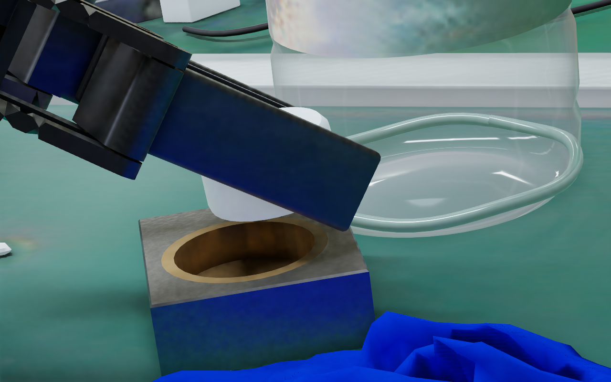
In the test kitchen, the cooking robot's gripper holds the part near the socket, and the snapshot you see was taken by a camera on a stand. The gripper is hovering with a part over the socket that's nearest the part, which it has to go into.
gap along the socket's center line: 11.8 mm
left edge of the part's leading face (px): (209, 208)
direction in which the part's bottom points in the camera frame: [0.23, 0.90, 0.36]
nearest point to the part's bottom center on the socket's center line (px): (238, 206)
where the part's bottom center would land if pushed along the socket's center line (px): (282, 234)
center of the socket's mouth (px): (244, 248)
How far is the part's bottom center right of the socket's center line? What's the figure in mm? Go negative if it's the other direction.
10.3
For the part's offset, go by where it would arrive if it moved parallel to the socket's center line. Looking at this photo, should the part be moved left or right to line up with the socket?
It should be moved left.
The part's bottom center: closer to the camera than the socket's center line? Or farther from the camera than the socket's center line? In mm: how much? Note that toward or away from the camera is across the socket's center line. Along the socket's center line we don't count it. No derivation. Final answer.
6.5 mm farther
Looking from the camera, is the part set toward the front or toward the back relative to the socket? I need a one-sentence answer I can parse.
It is set toward the back.
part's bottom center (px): (276, 191)
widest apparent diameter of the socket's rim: 142 px
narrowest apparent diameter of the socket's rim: 52 px
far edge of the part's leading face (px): (272, 168)
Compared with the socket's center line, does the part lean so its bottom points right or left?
right
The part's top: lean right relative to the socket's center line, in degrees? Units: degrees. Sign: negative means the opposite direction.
-6
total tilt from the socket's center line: 6°
